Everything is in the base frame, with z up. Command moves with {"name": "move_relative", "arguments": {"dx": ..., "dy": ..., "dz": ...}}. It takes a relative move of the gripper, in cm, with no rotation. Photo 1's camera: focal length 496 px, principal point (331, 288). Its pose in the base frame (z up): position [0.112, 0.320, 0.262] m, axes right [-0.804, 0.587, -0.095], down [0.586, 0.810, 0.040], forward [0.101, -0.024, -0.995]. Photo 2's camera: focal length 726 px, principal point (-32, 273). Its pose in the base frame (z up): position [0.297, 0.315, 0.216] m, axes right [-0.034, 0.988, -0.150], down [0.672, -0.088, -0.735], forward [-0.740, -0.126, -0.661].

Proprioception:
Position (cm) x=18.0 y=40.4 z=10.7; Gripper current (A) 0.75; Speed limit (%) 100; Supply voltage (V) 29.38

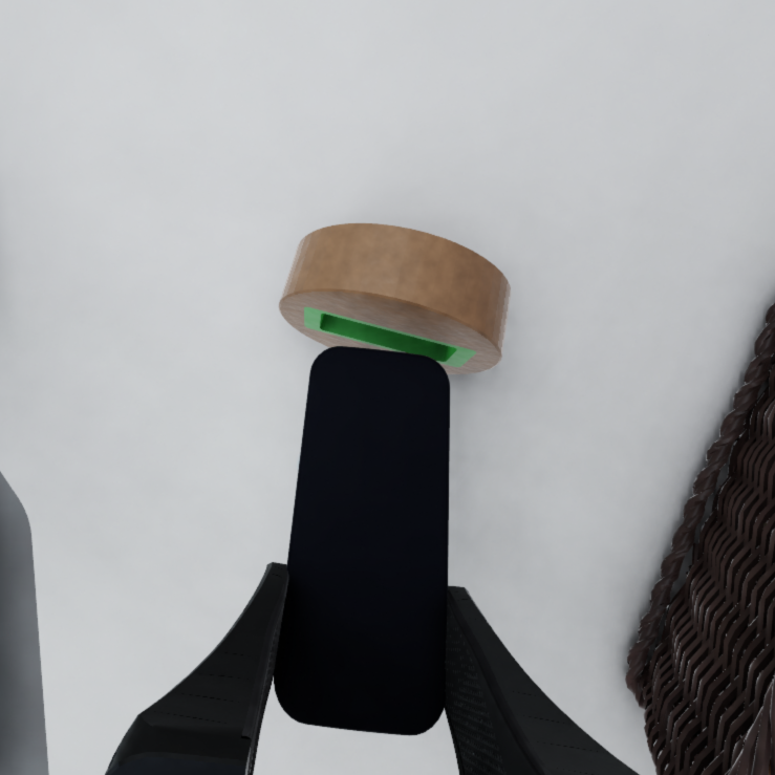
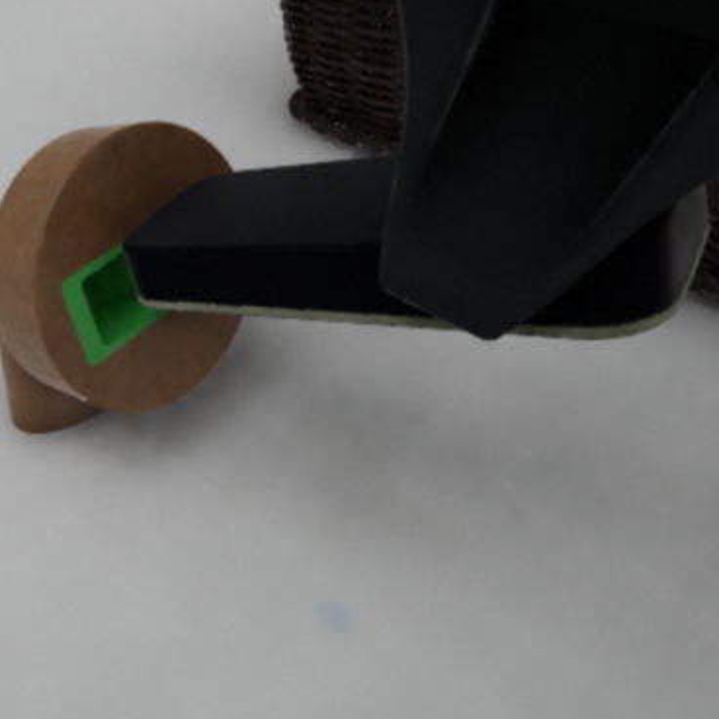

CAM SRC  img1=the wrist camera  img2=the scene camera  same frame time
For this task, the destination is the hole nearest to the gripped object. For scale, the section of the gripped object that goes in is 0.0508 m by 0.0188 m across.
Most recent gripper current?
0.75 A
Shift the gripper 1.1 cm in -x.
{"name": "move_relative", "arguments": {"dx": -1.1, "dy": 0.0, "dz": 0.0}}
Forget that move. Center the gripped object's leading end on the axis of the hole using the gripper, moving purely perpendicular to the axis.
{"name": "move_relative", "arguments": {"dx": 0.3, "dy": 0.5, "dz": -1.2}}
